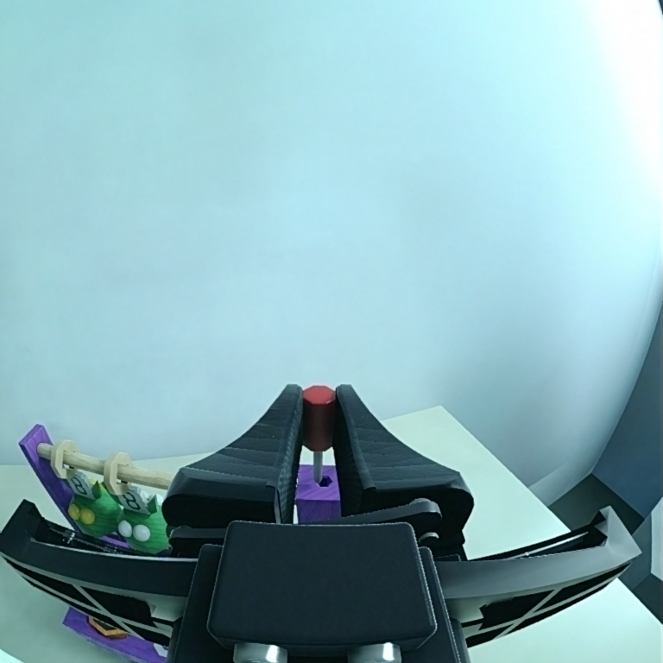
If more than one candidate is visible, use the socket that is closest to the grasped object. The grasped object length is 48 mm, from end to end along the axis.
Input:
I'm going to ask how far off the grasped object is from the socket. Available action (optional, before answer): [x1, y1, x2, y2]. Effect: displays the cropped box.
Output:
[260, 420, 360, 520]
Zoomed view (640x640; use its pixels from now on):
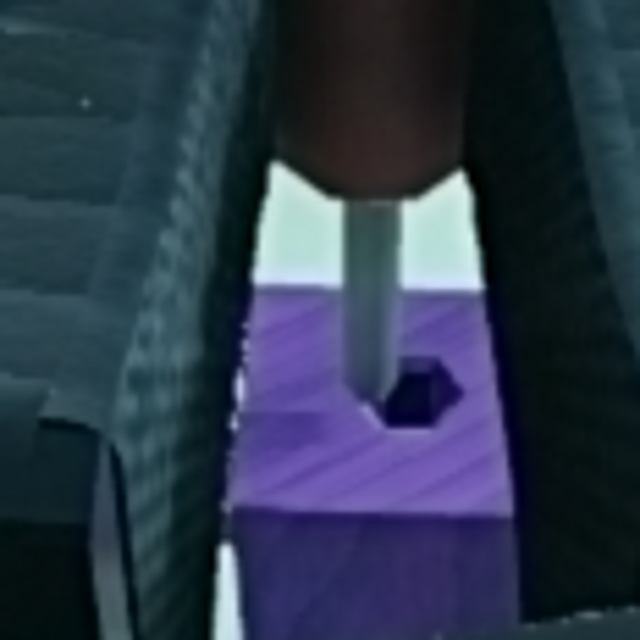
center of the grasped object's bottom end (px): (368, 396)
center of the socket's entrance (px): (407, 392)
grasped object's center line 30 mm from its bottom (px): (374, 70)
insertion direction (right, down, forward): [-0.02, 0.92, 0.39]
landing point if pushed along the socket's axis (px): (368, 421)
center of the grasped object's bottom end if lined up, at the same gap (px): (407, 367)
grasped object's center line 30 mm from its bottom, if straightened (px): (365, 75)
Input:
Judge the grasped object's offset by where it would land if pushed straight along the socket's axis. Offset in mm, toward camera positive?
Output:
2.8 mm
